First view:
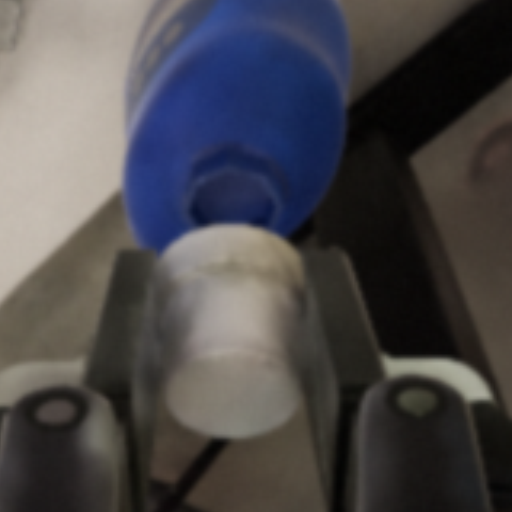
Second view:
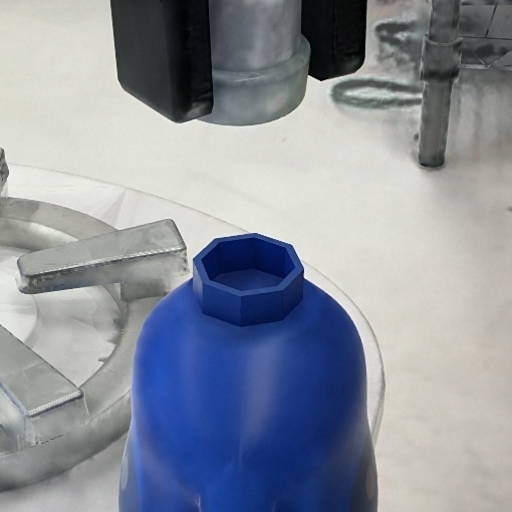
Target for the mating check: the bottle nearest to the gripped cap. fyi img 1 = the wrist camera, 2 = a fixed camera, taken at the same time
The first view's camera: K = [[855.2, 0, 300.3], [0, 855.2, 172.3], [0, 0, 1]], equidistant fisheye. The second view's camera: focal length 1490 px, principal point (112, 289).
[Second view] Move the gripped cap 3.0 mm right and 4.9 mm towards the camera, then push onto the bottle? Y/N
No. Tilt the gripped cap's back end 4 deg left and 5 deg away from the camera, pivoting on its leading end. Then make that move, and push it straight on.
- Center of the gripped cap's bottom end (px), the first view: (230, 284)
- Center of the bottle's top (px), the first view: (232, 210)
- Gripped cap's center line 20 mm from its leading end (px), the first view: (232, 381)
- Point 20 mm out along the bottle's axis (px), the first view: (231, 270)
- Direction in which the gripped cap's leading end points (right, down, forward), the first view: [-0.07, -0.58, 0.81]
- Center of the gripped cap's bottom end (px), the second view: (231, 87)
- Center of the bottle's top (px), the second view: (247, 262)
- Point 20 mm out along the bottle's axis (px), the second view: (248, 164)
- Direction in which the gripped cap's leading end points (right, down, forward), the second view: [-0.02, 0.76, 0.65]
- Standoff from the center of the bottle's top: 32.1 mm
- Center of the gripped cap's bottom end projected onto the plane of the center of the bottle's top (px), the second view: (231, 247)
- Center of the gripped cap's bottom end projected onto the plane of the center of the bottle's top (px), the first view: (232, 183)

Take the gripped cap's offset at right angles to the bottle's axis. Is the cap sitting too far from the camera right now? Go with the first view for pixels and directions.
No

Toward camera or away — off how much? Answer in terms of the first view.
5.7 mm toward the camera.

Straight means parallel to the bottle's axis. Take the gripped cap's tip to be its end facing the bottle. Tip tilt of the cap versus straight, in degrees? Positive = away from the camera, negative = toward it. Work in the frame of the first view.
-7°

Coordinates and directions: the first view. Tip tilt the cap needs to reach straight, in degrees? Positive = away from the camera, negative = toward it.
+7°
